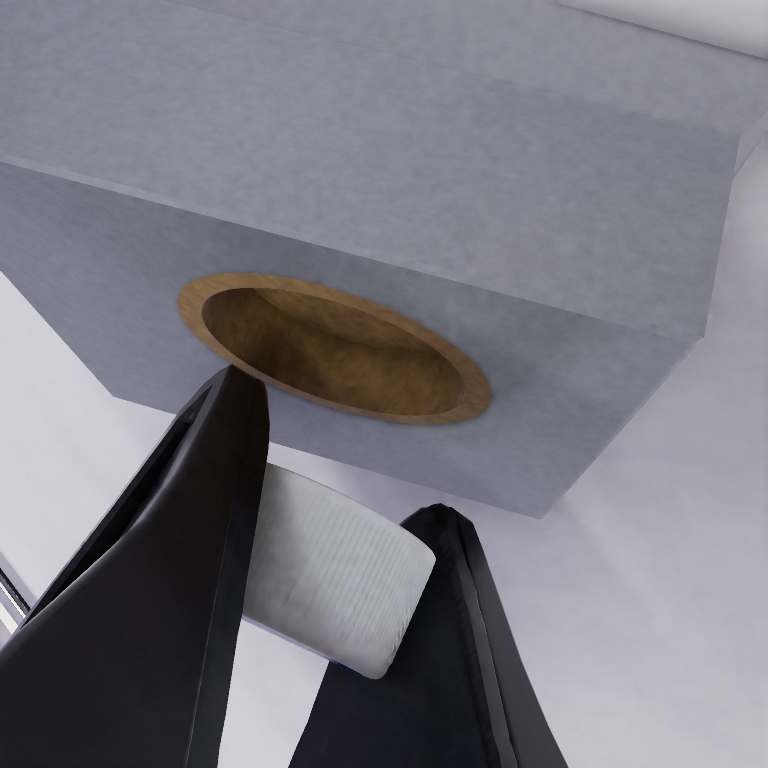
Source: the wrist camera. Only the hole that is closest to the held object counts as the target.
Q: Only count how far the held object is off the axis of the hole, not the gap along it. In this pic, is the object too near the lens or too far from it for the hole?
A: Too far

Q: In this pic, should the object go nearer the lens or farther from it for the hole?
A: Nearer

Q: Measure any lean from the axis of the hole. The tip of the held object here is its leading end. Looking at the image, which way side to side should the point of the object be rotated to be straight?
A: Left

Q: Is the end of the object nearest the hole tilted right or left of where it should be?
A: right

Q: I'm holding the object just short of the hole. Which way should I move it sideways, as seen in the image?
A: Left.
